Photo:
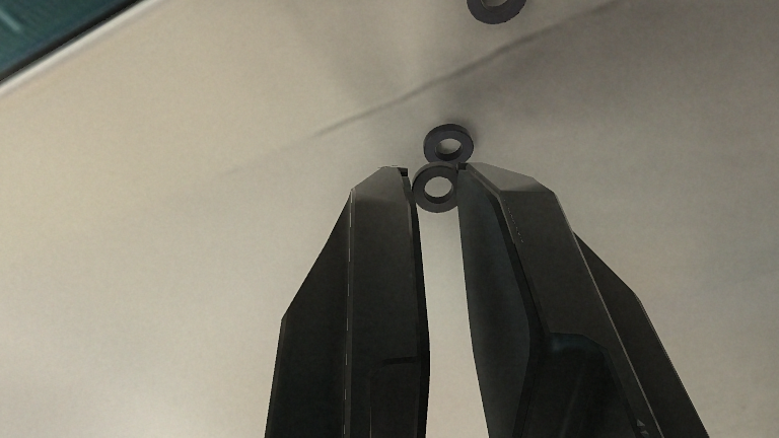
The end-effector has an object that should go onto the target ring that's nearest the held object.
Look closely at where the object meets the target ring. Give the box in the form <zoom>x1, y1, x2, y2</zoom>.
<zoom>370, 90, 510, 230</zoom>
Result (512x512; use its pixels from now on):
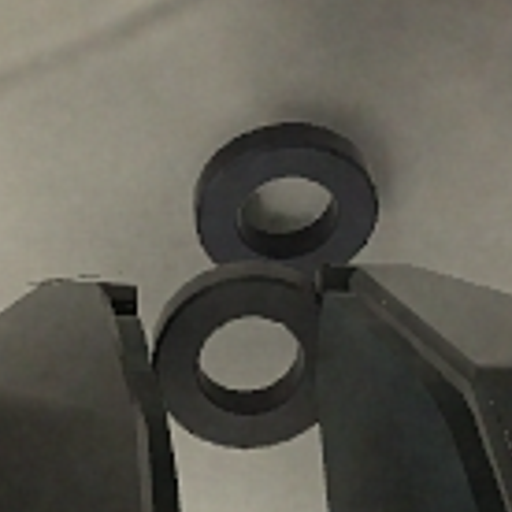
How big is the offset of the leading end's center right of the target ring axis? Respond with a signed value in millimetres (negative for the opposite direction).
-3.0
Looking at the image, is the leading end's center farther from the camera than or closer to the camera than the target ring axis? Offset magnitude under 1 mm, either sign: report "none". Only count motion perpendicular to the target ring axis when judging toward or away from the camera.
none
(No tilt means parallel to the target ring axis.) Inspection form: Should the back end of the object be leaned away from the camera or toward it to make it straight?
The back end should be leaned 14° away from the camera.
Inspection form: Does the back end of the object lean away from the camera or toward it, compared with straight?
The back end leans 14° toward the camera.
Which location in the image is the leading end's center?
(246, 346)
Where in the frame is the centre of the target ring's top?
(287, 219)
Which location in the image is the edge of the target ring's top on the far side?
(297, 288)
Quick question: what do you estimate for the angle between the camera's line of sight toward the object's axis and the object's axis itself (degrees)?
28°
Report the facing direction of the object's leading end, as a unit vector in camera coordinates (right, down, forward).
[-0.02, -0.51, 0.86]
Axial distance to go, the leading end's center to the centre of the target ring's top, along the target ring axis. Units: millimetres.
9.0 mm
